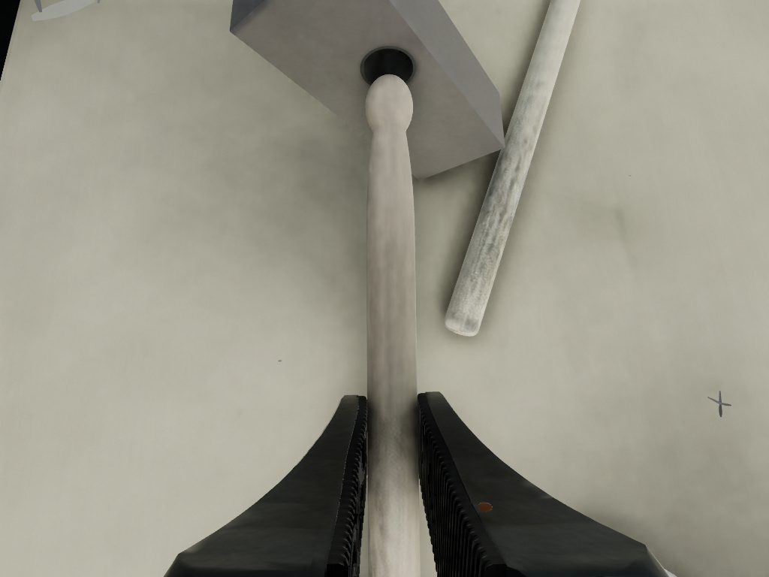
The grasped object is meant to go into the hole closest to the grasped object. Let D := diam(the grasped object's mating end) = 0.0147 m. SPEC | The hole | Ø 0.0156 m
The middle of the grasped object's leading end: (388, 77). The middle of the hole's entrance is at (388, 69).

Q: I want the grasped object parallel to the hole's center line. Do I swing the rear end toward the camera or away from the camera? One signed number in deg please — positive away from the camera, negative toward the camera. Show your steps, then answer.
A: If it were straight, the grasped object would be seen about 47° from end-on
It's seen about 58° from end-on
Its rear end leans 58 - 47 = 11° away from the camera, so its leading end points toward the camera
Answer: -11
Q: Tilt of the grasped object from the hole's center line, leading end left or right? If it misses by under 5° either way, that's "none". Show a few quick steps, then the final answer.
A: Leading end at (388, 77)
50 mm back along its center line: (390, 236)
If it were straight, that would be at (392, 226)
The difference has a component of 1.9 px left
At about 3.48 px/mm, that's 1.9 / 3.48 = 0.5 mm
Its rear end leans asin(0.5 / 50) = 1° that way, so its leading end points right
Answer: none
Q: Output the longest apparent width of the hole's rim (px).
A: 50 px
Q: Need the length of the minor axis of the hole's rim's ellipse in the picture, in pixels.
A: 39 px
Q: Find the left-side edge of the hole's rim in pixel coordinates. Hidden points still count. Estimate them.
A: (363, 70)
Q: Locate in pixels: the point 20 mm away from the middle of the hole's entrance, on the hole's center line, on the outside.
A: (389, 124)
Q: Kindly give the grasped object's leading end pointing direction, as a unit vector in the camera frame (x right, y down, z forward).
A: [-0.01, -1.00, 0.09]
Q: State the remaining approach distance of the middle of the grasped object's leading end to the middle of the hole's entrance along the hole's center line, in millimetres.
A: 2.7 mm
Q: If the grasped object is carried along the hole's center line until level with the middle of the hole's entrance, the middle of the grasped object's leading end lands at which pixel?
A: (388, 70)
